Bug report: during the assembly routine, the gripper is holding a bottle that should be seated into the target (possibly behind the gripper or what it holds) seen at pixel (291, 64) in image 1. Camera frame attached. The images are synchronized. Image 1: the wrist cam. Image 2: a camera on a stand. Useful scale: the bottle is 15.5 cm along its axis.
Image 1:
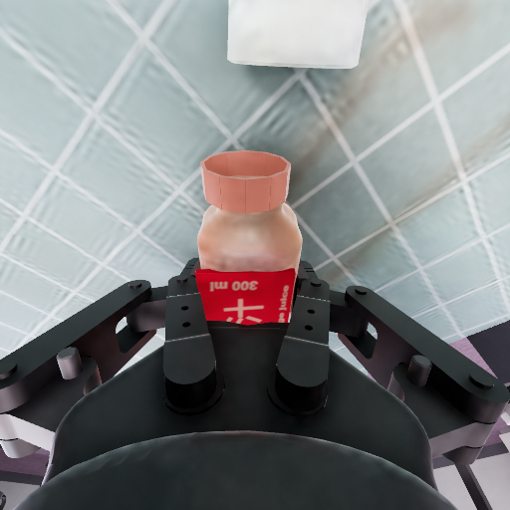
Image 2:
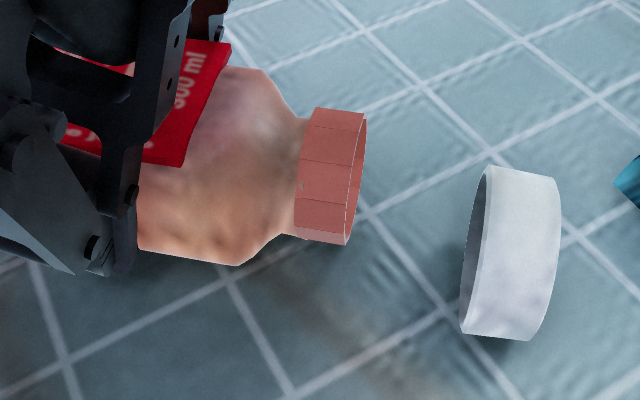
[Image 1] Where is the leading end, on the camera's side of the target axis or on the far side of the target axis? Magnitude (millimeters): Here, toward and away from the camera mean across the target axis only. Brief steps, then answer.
Image 1: leading end at (245, 162), target at (291, 64)
Image 2: leading end at (356, 179), target at (472, 248)
Let g be the gap along the axis, d the offset away from image 1's camera, and s the offset to the right in image 1
s ≈ -14.8 mm
In image 1 it looks 32.0 mm out along the axis: 1.0 g - 0.02 d = 32.0
In image 2 it looks -13.4 mm across the axis (down is positive): 0.61 d + 0.79 s = -13.4
Solving: g = 31.9 mm, d = -2.8 mm
=> 2.8 mm to the camera's side
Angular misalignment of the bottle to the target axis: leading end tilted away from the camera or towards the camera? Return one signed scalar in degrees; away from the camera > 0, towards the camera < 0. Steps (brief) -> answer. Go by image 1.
Leading end at (245, 162)
50 mm back along its center line: (245, 259)
If it were straight, that would be at (245, 259)
The difference has a component of 0.6 px towards the camera
At about 1.22 px/mm, that's 0.6 / 1.22 = 0.5 mm
Its rear end leans asin(0.5 / 50) = 1° that way, so its leading end points away from the camera
=> 1
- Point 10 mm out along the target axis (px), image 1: (288, 99)
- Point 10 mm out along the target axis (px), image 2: (432, 241)
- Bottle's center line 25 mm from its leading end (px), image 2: (267, 165)
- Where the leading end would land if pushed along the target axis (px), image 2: (477, 196)
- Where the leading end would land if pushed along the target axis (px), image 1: (246, 63)
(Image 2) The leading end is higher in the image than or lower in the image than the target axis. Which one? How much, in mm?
13.1 mm higher
